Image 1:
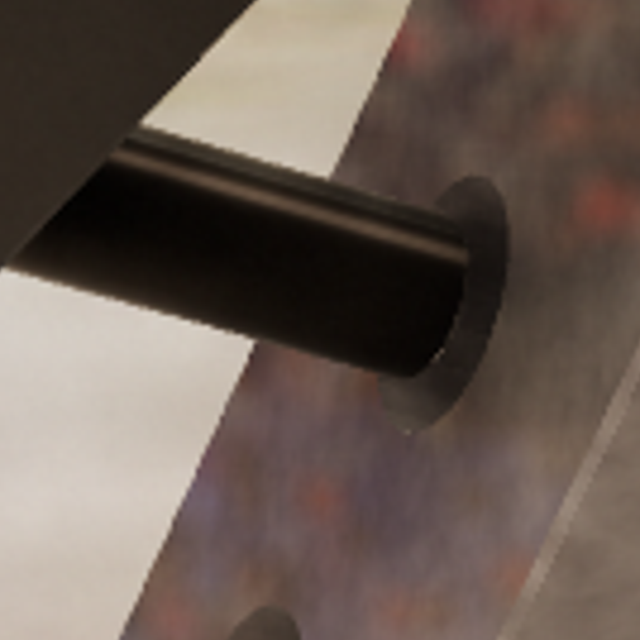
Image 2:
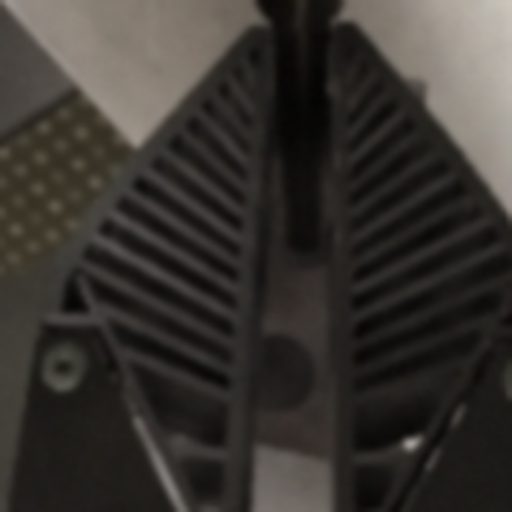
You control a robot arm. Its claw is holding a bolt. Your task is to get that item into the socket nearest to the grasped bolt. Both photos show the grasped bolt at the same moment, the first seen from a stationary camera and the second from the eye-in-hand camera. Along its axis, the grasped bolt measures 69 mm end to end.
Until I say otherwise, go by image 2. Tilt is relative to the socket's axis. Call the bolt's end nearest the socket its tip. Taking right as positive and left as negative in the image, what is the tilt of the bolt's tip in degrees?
4.2°
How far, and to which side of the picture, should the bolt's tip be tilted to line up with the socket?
4.2° to the left
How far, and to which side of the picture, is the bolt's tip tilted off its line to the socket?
4.2° to the right
